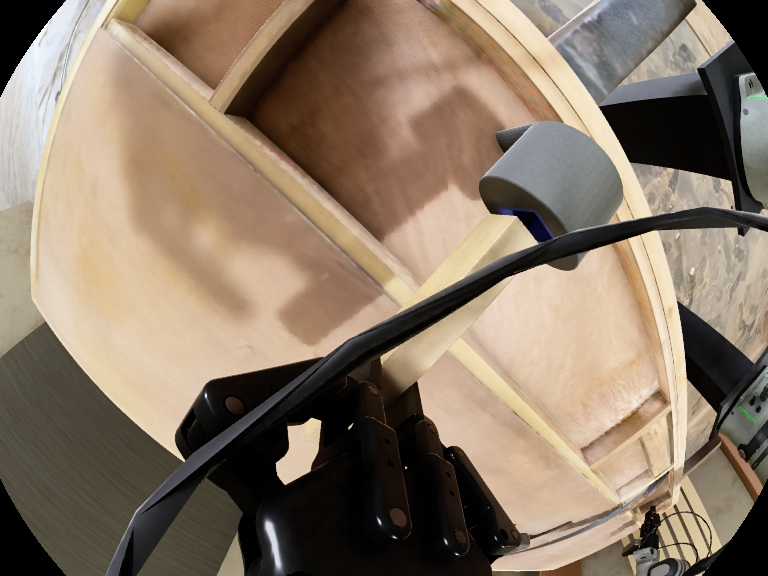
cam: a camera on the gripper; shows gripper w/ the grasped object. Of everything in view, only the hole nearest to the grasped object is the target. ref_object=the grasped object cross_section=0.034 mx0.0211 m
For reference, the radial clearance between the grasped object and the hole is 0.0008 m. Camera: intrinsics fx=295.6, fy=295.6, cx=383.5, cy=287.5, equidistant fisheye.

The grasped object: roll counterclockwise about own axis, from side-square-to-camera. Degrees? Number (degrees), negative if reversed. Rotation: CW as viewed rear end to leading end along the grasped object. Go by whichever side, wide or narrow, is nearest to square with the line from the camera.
-25.4

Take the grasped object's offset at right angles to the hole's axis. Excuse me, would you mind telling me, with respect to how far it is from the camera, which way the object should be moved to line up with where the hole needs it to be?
Nearer the camera
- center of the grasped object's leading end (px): [512, 228]

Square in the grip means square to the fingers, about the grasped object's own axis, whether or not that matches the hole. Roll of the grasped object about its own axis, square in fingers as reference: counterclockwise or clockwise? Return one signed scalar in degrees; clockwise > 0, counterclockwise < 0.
2.0

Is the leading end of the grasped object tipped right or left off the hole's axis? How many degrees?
left, 1.1°

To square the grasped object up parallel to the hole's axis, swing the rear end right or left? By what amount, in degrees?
left, 1.1°
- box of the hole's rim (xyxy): [498, 209, 557, 246]
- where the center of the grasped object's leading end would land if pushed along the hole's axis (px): [518, 220]
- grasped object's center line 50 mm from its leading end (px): [451, 297]
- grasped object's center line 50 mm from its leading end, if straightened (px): [450, 296]
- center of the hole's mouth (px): [526, 226]
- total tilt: 1.2°
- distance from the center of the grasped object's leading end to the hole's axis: 6 mm
